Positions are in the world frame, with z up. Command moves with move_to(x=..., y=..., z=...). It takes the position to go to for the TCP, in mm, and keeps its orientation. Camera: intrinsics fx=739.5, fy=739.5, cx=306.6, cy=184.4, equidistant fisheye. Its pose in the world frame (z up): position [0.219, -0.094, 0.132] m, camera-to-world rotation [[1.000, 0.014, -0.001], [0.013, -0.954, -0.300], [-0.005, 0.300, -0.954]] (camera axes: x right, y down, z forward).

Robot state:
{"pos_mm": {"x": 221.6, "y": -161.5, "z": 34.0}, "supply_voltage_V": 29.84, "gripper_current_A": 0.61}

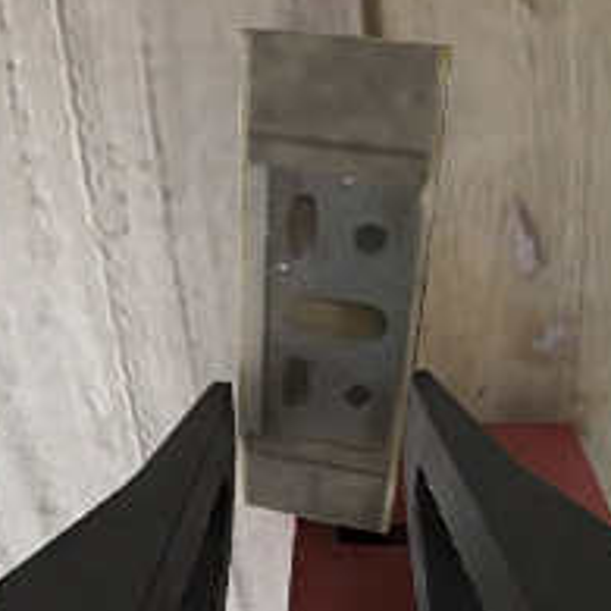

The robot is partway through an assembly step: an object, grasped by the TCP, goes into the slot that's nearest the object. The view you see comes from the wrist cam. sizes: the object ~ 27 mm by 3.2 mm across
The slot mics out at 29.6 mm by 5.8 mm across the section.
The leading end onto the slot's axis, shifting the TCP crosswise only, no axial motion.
move_to(x=240.6, y=-162.2, z=37.7)
